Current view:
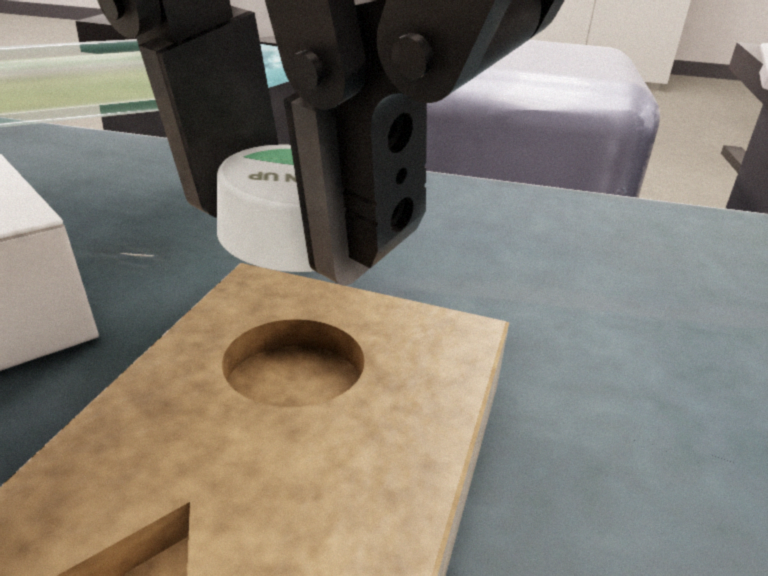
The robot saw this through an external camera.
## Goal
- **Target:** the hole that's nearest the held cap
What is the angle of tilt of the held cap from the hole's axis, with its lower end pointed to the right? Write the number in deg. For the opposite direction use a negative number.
-3
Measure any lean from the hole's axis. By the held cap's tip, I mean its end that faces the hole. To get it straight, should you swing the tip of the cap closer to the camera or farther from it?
closer
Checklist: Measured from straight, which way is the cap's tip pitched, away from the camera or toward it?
The tip is pitched 2° away from the camera.
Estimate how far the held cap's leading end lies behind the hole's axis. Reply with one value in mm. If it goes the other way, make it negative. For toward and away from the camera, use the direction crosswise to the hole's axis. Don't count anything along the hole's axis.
0.6
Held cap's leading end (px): x=292, y=233
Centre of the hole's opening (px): x=294, y=359
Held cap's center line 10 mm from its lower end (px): x=295, y=189
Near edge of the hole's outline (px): x=294, y=407
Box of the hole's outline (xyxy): [221, 319, 364, 406]
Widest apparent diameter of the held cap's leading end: 149 px
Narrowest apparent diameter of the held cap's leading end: 71 px
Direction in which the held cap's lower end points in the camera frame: [-0.12, 0.83, 0.54]
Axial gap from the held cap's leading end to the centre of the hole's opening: 32.9 mm
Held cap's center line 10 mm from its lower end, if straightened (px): x=292, y=189
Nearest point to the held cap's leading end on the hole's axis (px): x=292, y=234
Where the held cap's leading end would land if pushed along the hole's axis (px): x=295, y=357
